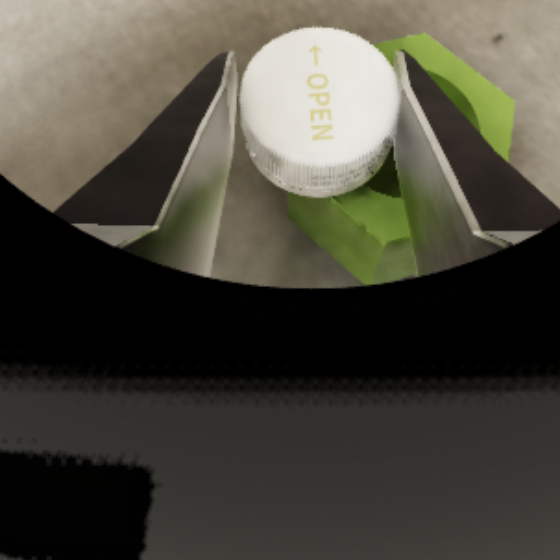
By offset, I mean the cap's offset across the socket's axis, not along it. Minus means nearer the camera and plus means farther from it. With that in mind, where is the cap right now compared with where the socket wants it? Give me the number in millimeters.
-5.1 mm
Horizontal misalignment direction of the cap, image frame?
left
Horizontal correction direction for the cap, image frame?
right
